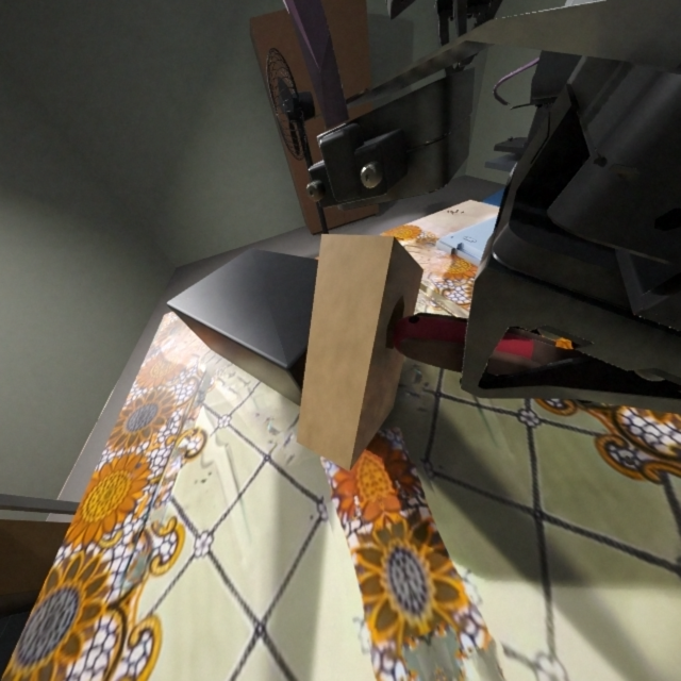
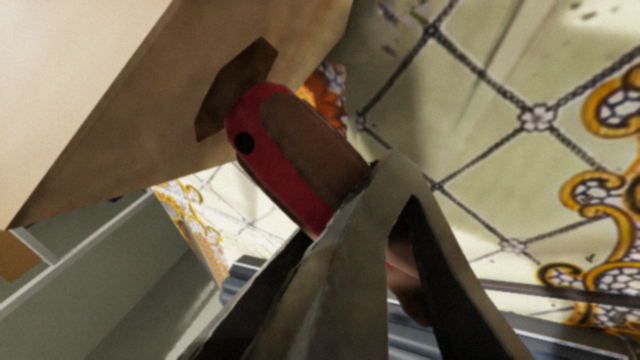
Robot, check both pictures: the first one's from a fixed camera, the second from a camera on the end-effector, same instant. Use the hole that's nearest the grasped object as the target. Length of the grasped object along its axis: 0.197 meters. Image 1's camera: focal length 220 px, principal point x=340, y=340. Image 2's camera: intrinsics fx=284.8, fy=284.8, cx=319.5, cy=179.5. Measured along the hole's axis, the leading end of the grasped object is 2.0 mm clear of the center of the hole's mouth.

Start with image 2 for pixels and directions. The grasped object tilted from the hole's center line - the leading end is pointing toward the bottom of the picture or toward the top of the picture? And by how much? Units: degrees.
5.6 degrees up
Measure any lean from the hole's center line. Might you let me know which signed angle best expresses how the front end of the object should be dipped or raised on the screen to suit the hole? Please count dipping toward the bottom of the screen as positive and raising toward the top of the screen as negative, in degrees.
+5.6°
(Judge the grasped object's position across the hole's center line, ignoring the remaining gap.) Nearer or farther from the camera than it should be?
farther
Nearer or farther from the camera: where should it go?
nearer
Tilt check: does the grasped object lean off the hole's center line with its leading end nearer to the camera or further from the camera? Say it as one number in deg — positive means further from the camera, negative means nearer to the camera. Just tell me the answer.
1.6
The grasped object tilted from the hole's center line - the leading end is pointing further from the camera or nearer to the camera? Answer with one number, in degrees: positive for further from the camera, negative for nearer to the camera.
1.6
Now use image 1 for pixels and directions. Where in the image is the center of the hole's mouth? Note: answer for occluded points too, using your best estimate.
x=395, y=324
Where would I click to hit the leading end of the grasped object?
x=396, y=333
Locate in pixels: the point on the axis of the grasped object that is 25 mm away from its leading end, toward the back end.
x=439, y=341
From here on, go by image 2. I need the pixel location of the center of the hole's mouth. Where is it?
x=236, y=92
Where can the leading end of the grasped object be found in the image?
x=245, y=101
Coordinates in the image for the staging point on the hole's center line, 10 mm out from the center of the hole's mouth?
x=264, y=116
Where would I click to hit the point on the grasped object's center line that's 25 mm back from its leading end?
x=304, y=162
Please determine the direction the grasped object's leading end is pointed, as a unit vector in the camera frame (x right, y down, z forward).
[-0.69, -0.72, -0.08]
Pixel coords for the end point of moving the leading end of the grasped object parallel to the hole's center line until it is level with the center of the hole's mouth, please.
x=240, y=96
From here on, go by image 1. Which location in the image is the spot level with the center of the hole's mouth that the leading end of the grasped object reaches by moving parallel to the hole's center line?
x=393, y=332
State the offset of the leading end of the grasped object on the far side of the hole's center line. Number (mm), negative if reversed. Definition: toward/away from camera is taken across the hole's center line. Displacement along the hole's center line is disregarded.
0.0
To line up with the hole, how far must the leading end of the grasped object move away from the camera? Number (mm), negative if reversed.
0.0
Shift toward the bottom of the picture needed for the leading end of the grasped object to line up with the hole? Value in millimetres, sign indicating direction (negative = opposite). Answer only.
-5.1
